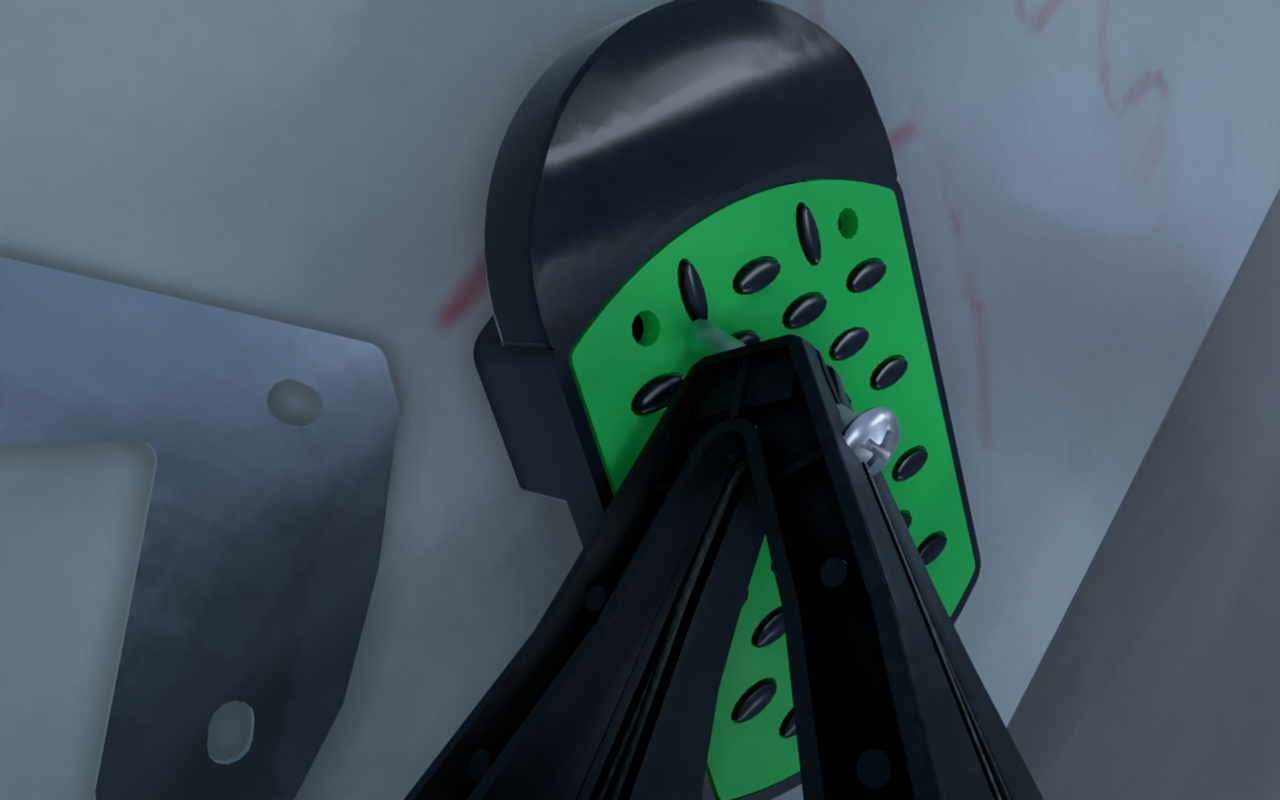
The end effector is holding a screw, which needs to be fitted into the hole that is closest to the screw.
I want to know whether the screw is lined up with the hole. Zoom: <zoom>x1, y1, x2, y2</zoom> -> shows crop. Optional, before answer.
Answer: <zoom>560, 240, 740, 420</zoom>
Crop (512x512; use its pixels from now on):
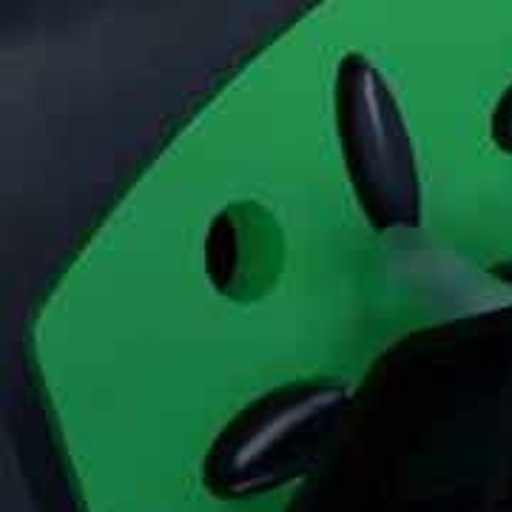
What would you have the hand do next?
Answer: Tilt the screw's tail end 20 deg toward the top of the picture and 3 deg further from the camera, pivoting on its leading end. Shift the screw 5.7 mm nearer to the camera. Then push it straight in.
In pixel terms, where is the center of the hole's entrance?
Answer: [245, 252]
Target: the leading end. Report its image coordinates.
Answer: [390, 266]
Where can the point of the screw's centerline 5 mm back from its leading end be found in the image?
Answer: [459, 311]
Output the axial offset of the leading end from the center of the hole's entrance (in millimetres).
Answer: 2.6 mm
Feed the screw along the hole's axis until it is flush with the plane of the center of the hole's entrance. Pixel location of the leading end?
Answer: [349, 265]
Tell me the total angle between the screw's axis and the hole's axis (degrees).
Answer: 21 deg
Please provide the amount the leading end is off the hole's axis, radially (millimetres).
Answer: 5.8 mm
